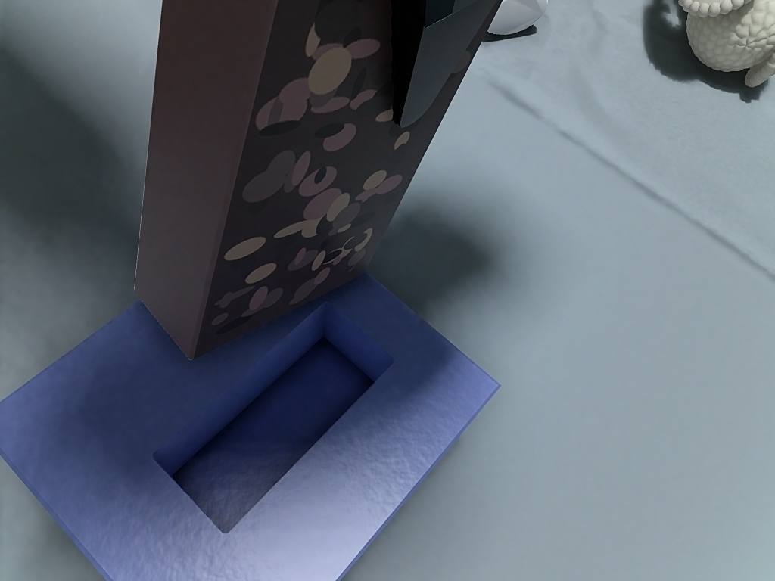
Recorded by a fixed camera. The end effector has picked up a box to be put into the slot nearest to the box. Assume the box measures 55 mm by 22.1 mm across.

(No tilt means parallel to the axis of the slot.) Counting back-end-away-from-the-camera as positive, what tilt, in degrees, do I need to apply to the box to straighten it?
-11 degrees
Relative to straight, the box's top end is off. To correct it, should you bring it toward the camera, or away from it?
toward
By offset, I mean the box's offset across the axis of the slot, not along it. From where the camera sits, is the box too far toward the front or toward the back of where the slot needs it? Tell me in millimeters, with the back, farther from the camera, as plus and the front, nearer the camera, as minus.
+27.1 mm
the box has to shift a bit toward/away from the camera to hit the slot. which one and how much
toward, 27.1 mm
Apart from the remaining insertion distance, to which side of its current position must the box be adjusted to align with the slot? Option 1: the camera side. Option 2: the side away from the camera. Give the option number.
1
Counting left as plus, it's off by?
2.1 mm
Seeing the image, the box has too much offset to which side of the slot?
The left
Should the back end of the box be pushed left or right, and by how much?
Left, 16°
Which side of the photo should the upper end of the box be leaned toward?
The left.
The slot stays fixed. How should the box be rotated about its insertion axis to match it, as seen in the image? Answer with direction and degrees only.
counterclockwise 6 degrees
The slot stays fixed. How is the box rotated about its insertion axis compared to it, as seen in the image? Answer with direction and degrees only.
clockwise 6 degrees
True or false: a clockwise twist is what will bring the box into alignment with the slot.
False
